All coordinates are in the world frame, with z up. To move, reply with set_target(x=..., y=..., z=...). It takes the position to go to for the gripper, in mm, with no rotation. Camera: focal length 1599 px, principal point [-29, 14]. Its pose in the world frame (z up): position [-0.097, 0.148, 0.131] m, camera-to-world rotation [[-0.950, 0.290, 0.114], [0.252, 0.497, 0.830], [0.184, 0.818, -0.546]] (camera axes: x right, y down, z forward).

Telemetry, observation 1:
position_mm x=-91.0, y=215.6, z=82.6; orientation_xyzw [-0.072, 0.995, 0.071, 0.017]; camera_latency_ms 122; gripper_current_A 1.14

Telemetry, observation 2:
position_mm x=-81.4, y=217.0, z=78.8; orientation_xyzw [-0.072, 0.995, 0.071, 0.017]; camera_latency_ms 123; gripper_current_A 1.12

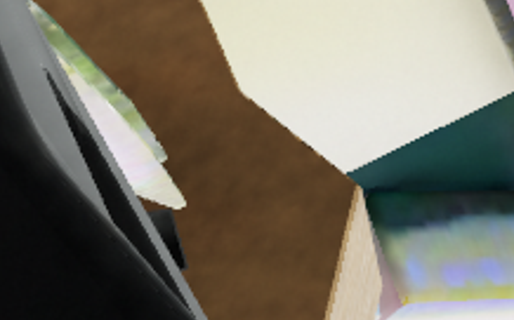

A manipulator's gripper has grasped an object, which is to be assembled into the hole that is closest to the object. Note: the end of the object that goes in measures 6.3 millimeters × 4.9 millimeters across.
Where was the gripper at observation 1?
x=-91.0, y=215.6, z=82.6
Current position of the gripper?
x=-81.4, y=217.0, z=78.8
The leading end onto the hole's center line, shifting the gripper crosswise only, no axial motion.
set_target(x=-76.4, y=217.2, z=81.6)
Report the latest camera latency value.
123 ms
